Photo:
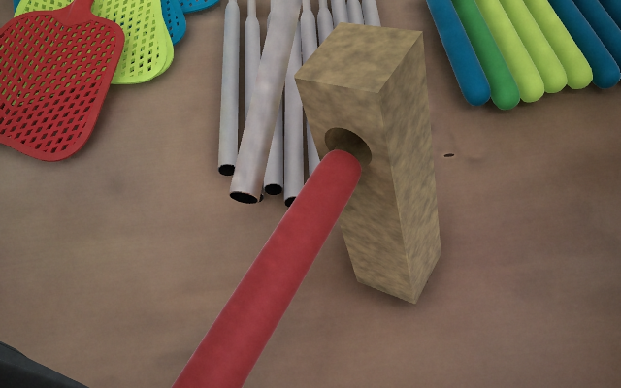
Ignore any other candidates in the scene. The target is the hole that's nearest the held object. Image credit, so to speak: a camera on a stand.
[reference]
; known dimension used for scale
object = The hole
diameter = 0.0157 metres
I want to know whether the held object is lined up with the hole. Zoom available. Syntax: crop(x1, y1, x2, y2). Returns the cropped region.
crop(210, 60, 410, 260)
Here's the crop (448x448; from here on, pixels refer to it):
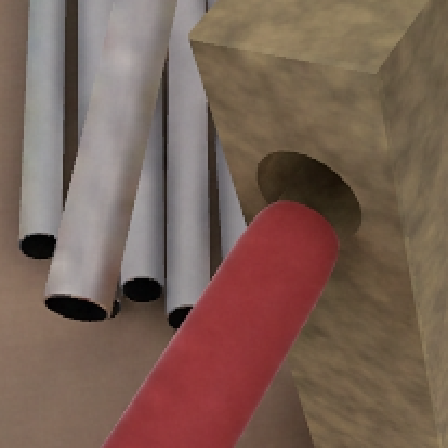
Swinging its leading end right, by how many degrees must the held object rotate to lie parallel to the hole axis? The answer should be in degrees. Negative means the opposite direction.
2.9
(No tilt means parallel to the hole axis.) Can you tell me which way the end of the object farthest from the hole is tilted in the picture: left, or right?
Right
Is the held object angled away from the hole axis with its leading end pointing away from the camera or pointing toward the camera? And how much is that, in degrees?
1.6° away
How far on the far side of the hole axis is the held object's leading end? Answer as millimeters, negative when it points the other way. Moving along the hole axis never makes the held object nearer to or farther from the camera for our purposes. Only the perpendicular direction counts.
5.3
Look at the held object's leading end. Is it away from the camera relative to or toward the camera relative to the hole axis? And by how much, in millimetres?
5.3 mm away
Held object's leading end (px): (302, 229)
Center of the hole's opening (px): (308, 197)
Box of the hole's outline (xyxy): [256, 151, 362, 240]
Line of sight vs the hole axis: 54.9°
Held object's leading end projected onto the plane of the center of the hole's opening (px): (306, 223)
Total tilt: 3.3°
